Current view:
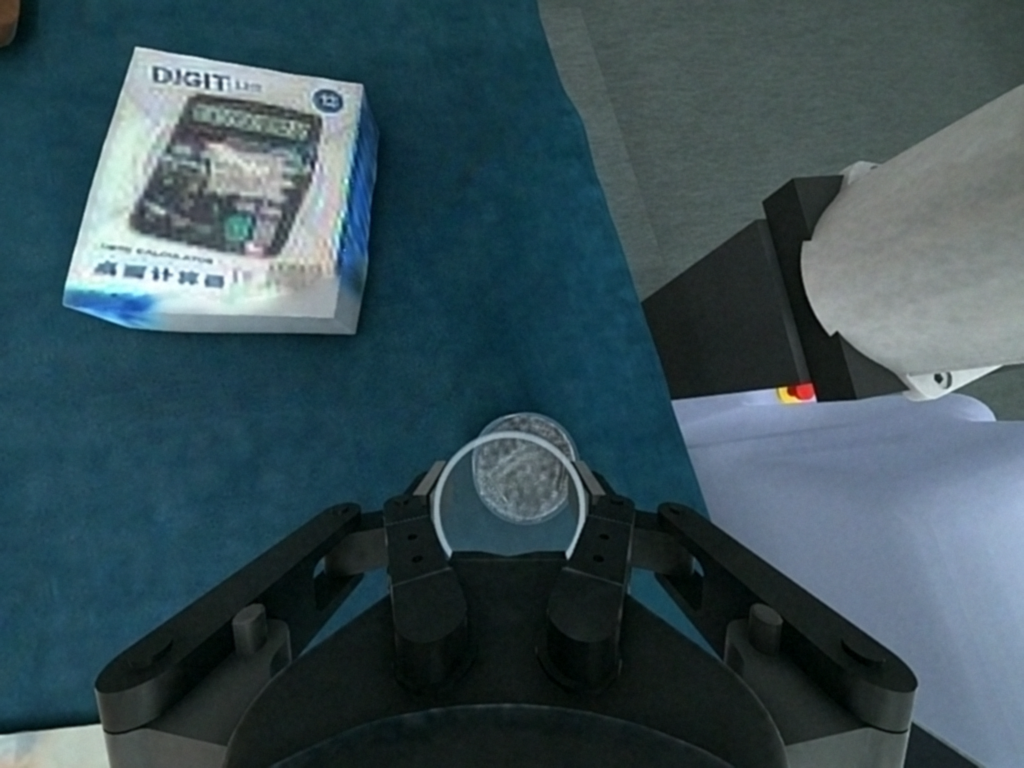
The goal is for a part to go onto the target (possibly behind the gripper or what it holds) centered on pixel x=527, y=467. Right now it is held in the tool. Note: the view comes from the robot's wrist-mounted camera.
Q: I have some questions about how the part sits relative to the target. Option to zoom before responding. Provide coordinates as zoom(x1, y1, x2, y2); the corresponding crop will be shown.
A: zoom(360, 330, 630, 600)
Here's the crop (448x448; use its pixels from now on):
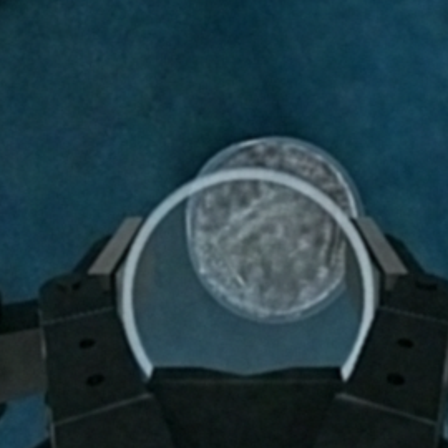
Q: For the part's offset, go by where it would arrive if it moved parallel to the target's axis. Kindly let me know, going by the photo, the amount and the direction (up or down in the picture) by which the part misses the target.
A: Down, 9.3 mm
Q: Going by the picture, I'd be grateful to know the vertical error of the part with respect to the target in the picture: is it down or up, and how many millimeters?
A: Down, 9.3 mm
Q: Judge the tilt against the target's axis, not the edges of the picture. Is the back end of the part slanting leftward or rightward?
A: It slants leftward.
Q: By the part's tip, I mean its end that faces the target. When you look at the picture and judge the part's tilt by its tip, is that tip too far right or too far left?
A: The tip is too far right.
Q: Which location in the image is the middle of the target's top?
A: [278, 228]
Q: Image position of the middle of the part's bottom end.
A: [248, 286]
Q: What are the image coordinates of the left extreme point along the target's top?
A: [186, 229]
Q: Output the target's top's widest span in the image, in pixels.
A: 188 px
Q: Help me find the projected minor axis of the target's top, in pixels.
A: 178 px
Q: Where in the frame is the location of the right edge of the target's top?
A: [366, 226]
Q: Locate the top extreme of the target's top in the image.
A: [277, 136]
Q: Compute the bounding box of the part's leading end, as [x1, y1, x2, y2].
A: [129, 166, 367, 409]
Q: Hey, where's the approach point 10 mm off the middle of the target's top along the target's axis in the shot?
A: [284, 232]
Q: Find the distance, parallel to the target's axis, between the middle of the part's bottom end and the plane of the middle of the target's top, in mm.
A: Unclear when looking along the axis: roughly 17 to 35 mm. A look from the side would help.
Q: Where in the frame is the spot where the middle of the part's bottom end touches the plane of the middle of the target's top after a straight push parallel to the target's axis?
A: [235, 259]
